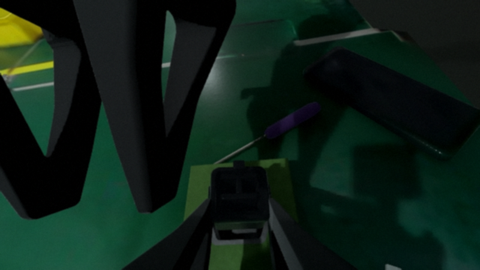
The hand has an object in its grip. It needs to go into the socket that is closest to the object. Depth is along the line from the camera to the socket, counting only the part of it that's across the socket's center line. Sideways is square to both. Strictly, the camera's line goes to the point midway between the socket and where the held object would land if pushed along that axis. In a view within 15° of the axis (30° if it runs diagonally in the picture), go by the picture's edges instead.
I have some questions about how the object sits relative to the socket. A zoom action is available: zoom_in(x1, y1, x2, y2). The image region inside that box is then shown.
zoom_in(180, 160, 290, 270)
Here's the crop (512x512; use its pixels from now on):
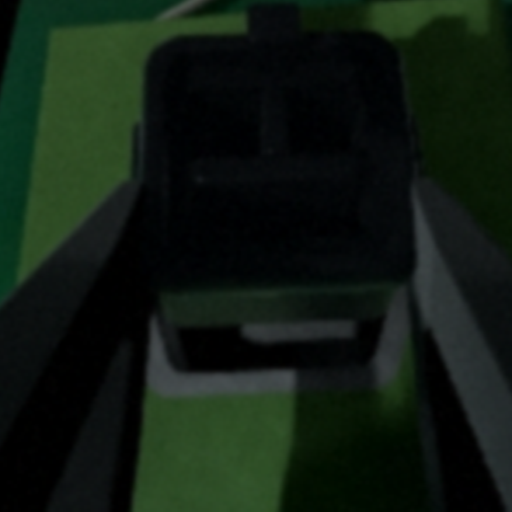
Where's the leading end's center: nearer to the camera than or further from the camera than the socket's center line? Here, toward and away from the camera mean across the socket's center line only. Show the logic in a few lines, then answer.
Leading end at (273, 217), socket at (270, 263)
Gap along the axis ≈ 22.0 mm
Pushed straight in, it lands at (294, 265)
Its miss has a component of 13.5 px nearer to the camera
Scale that way ≈ 6.91 px/mm
Offset = 13.5 / 6.91 = 2.0 mm
Answer: nearer
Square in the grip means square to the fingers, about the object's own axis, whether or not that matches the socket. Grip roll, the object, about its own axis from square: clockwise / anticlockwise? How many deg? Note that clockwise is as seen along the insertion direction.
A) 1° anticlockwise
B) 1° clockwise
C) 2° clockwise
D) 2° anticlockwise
D
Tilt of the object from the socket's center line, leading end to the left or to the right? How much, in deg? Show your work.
Leading end at (273, 217)
20 mm back along its center line: (277, 157)
If it were straight, that would be at (247, 160)
The difference has a component of 28.1 px to the right
At about 9.01 px/mm, that's 28.1 / 9.01 = 3.1 mm
Its top leans asin(3.1 / 20) = 9° that way, so its leading end points to the left
Answer: 9° left
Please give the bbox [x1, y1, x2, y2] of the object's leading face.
[162, 118, 391, 330]
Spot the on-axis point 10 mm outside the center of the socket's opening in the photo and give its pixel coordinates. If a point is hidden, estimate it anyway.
(259, 243)
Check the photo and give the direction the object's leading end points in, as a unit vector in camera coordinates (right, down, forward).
[-0.03, 0.60, 0.80]
